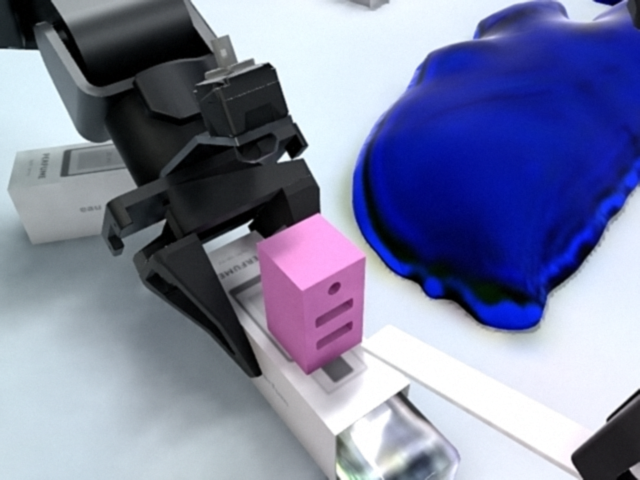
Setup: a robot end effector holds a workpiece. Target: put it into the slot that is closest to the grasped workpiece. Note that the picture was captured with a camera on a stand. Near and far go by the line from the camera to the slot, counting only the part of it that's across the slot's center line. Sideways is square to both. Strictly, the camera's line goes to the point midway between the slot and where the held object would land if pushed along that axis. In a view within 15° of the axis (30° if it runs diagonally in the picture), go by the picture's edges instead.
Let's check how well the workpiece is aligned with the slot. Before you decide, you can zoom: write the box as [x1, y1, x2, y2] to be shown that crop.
[300, 260, 520, 480]
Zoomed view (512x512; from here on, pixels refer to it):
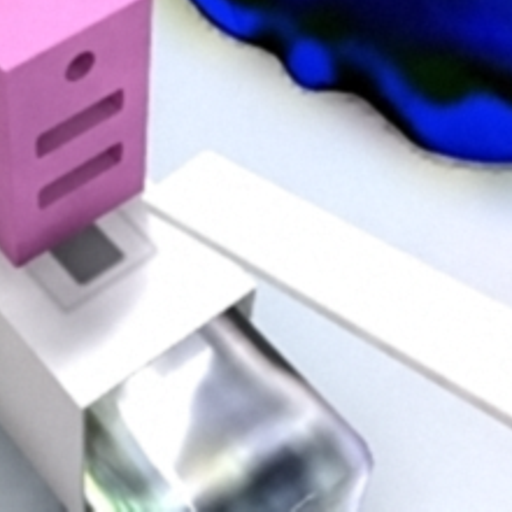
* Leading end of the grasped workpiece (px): (175,179)
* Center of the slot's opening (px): (80,123)
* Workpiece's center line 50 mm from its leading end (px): (412,311)
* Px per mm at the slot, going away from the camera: 2.9
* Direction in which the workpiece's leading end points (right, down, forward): [-0.61, -0.26, 0.75]
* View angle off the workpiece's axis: 50 degrees

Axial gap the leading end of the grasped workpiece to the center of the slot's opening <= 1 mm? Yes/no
No
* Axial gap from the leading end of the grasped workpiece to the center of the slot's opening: 20 mm
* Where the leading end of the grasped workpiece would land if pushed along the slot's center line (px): (103,107)
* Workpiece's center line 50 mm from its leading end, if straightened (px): (391,394)

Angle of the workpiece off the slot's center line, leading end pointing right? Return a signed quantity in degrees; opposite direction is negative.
-12

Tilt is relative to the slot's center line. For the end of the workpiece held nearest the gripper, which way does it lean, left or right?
right

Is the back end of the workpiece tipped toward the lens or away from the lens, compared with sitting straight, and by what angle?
Toward the lens, 14°

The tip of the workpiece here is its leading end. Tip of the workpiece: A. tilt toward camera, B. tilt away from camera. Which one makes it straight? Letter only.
A

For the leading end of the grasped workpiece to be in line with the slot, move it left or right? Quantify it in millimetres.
Left, 5 mm
